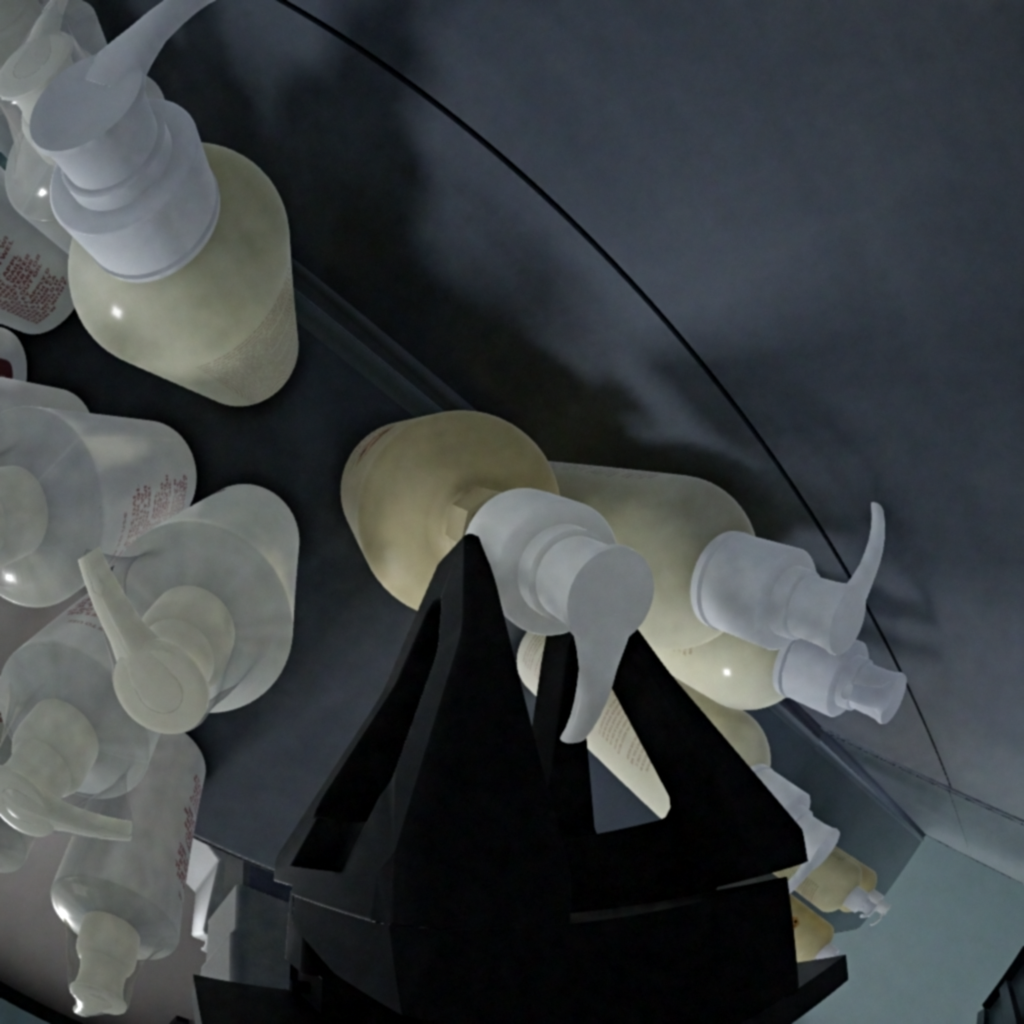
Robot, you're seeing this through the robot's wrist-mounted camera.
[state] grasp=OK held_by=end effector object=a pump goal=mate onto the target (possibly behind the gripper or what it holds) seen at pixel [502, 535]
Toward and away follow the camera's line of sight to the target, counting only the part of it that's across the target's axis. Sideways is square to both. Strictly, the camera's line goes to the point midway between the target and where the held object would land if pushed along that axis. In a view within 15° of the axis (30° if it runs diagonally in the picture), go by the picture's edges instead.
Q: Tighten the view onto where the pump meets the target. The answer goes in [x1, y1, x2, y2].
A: [390, 380, 660, 650]
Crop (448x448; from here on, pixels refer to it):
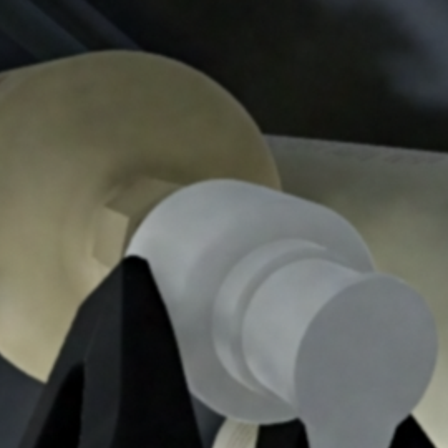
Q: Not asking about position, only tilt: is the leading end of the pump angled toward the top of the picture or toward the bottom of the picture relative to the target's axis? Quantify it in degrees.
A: 0.9° up
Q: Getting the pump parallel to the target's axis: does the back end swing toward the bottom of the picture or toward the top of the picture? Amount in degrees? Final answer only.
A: 0.9° up
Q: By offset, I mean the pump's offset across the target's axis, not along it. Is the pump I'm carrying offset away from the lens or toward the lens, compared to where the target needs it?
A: It's offset toward the lens.
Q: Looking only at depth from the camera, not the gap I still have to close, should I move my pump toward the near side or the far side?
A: Toward the far side.
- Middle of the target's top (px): (186, 257)
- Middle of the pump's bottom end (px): (219, 281)
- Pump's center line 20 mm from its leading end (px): (282, 315)
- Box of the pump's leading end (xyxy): [120, 179, 309, 378]
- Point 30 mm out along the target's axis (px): (267, 296)
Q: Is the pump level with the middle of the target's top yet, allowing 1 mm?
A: No
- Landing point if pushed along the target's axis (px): (172, 258)
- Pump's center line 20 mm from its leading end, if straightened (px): (283, 313)
